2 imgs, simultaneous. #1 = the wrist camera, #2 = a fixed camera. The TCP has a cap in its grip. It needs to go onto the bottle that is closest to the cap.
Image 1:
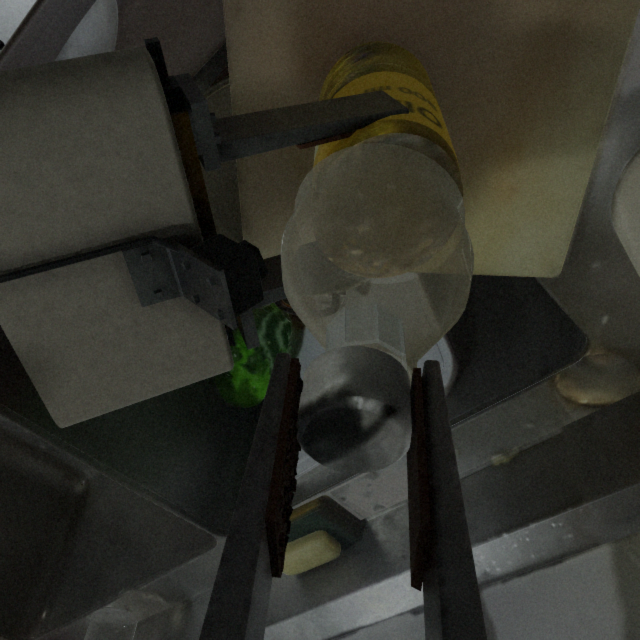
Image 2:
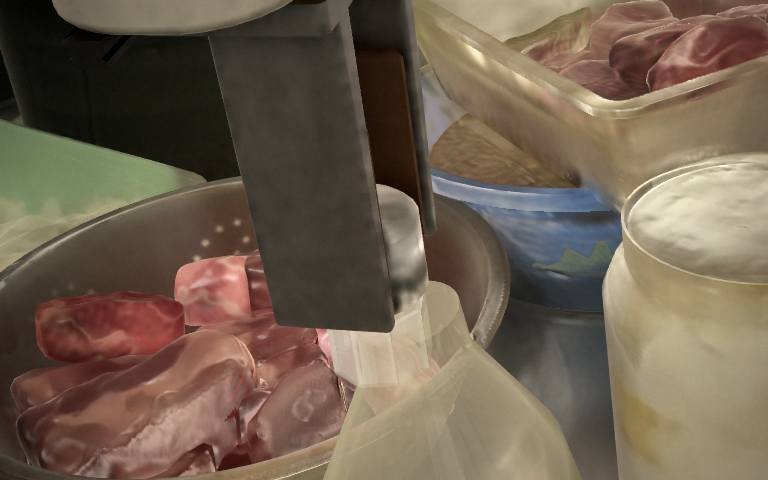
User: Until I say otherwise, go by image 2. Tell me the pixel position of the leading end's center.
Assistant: [364, 285]

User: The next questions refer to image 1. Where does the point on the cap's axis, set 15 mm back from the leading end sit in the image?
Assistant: [354, 427]

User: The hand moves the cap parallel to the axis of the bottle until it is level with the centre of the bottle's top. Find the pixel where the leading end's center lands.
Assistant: [356, 369]

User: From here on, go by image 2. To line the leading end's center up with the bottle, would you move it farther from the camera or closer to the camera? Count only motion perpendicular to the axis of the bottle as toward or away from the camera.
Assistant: Farther

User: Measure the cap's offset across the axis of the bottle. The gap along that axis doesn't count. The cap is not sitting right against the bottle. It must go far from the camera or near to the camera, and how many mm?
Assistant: Far from the camera, by 2.6 mm.

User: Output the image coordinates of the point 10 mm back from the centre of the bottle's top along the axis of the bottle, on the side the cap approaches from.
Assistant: [368, 266]

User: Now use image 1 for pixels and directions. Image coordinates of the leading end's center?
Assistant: [356, 385]

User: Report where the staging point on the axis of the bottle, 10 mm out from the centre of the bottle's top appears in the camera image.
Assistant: [366, 396]

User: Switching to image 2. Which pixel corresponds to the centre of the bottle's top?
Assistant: [374, 302]

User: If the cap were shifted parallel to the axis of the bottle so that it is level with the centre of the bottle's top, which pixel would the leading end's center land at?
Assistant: [368, 309]

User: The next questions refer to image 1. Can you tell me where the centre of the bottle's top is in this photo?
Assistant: [366, 370]

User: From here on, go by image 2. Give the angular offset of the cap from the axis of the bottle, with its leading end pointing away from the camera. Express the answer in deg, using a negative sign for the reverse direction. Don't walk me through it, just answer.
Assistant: 1

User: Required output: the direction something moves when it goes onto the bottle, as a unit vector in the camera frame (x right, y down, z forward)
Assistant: [0.13, 0.85, 0.51]

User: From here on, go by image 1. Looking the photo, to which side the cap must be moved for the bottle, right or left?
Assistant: Right

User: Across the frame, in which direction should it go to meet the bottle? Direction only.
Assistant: right

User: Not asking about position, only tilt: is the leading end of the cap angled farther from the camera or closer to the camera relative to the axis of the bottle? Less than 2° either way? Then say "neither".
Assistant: neither

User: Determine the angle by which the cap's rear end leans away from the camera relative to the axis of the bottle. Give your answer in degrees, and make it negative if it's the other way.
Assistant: 0
